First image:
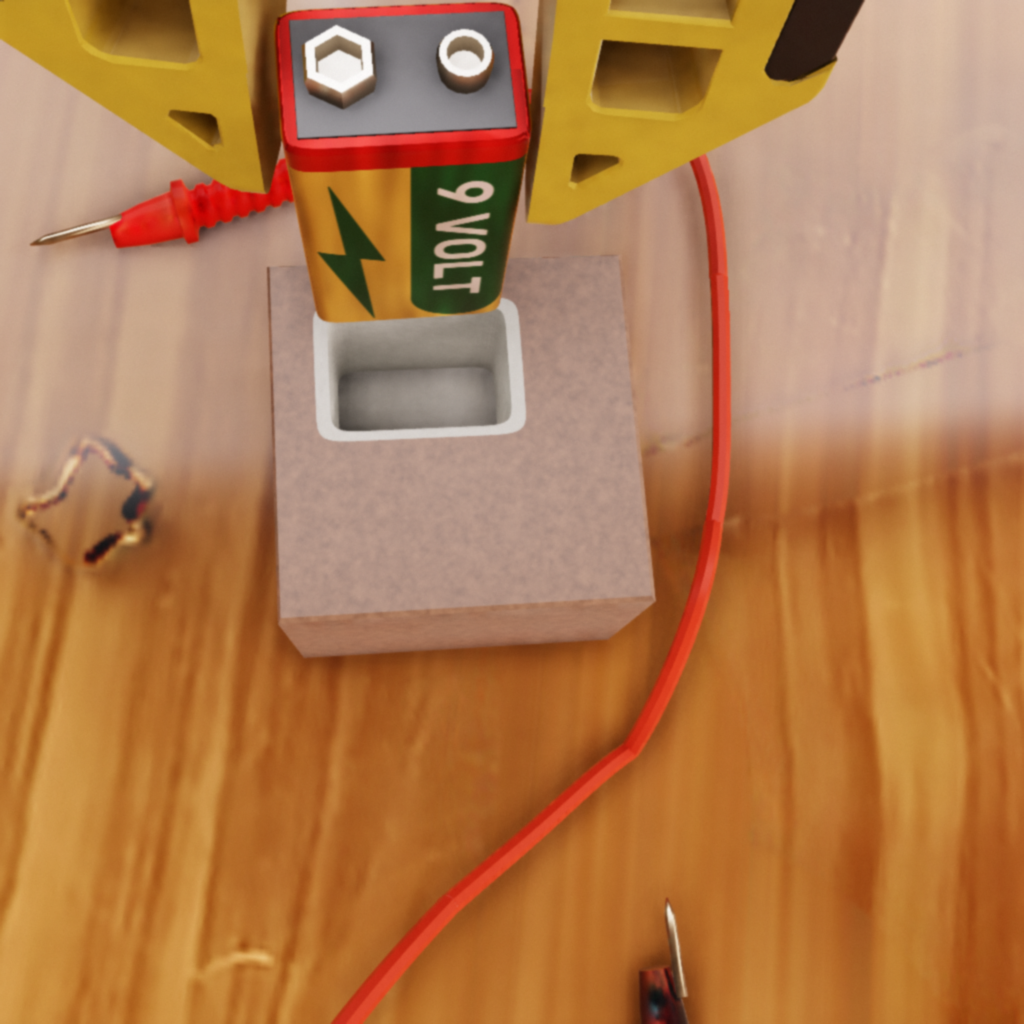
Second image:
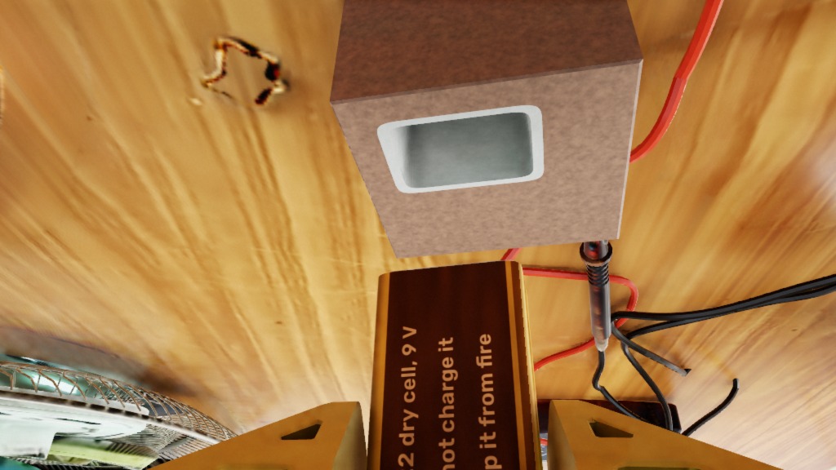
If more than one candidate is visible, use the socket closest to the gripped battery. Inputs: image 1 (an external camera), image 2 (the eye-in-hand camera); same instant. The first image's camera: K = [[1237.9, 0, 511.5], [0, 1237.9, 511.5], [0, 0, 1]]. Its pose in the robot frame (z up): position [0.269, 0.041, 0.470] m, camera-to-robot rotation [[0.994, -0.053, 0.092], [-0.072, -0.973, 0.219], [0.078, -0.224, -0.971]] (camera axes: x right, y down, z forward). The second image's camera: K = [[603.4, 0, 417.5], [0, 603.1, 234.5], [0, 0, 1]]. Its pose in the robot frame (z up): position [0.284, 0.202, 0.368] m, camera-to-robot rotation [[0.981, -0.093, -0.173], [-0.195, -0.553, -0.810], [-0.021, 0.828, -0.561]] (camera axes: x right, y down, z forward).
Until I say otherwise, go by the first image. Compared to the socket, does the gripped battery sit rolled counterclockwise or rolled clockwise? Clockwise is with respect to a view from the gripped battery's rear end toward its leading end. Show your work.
Across its leading end, its midline runs from (312, 270) to (496, 258)
Matched to the socket, that would run from (312, 267) to (496, 260)
So it's rolled about 2° counterclockwise
=> Counterclockwise
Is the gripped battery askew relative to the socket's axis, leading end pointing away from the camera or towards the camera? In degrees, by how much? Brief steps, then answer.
Leading end at (405, 264)
30 mm back along its center line: (403, 152)
If it were straight, that would be at (403, 149)
The difference has a component of 2.6 px towards the camera
At about 8.3 px/mm, that's 2.6 / 8.3 = 0.3 mm
Its rear end leans asin(0.3 / 30) = 1° that way, so its leading end points away from the camera
=> Away, 1 degree
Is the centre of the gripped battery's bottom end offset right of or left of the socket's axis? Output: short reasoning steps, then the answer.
Leading end at (405, 264), socket at (419, 368)
Gap along the axis ≈ 33.3 mm
Pushed straight in, it lands at (406, 351)
Its miss has a component of 13.0 px left
Scale that way ≈ 6.31 px/mm
Offset = 13.0 / 6.31 = 2.1 mm
=> Left
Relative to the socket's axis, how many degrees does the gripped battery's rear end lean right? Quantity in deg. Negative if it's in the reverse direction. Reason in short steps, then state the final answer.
Leading end at (405, 264)
30 mm back along its center line: (403, 152)
If it were straight, that would be at (403, 149)
The difference has a component of 0.1 px right
At about 9.16 px/mm, that's 0.1 / 9.16 = 0.0 mm
Its rear end leans asin(0.0 / 30) = 0° that way
=> 0
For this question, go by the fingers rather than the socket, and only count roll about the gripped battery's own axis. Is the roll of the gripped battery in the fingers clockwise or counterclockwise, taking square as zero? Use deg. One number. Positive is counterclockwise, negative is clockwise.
9
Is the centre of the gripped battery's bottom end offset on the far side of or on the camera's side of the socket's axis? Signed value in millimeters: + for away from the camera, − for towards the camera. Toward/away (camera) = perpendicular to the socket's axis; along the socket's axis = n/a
2.8
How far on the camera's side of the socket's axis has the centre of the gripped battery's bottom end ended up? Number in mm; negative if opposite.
-2.8
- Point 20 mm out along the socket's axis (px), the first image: (420, 320)
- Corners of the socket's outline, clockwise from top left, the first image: (326, 312), (504, 305), (513, 424), (331, 432)
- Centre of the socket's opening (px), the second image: (463, 153)
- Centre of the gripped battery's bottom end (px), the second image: (454, 285)
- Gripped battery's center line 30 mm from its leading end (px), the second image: (457, 463)
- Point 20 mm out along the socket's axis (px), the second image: (465, 231)
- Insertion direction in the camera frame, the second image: [0.02, -0.83, 0.56]
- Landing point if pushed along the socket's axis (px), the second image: (452, 145)
